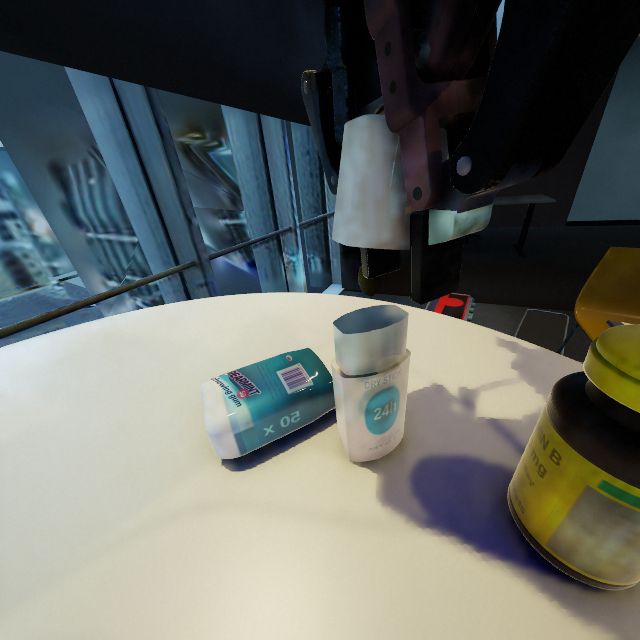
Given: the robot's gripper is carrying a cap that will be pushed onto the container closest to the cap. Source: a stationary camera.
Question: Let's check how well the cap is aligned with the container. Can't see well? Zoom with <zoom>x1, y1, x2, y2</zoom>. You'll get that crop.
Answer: <zoom>270, 150, 560, 440</zoom>
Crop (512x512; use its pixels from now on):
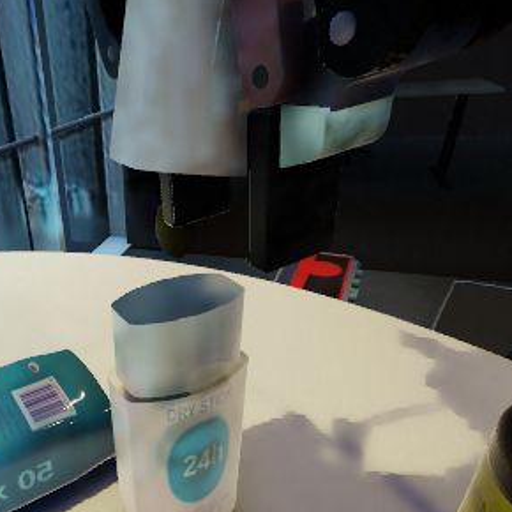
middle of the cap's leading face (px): [197, 164]
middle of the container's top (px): [178, 295]
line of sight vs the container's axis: 61°
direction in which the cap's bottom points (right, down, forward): [-0.09, 0.89, 0.45]
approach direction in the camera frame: [0.10, 0.87, 0.48]
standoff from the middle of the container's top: 37.9 mm
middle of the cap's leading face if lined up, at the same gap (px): [177, 167]
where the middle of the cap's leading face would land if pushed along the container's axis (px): [195, 292]
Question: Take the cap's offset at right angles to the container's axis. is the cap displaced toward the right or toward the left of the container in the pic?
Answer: toward the right
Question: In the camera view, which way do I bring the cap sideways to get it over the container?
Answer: To the left
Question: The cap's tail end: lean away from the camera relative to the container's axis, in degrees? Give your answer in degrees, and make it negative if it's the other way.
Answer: 4
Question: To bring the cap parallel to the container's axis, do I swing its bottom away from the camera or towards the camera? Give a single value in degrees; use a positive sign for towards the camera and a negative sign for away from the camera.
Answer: -4
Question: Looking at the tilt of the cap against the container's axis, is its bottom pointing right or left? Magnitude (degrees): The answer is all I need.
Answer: left, 10°
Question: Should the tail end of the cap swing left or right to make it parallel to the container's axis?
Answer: left
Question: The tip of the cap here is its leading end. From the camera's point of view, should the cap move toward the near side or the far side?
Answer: Toward the near side.
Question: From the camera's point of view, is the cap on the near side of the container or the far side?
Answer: The far side.
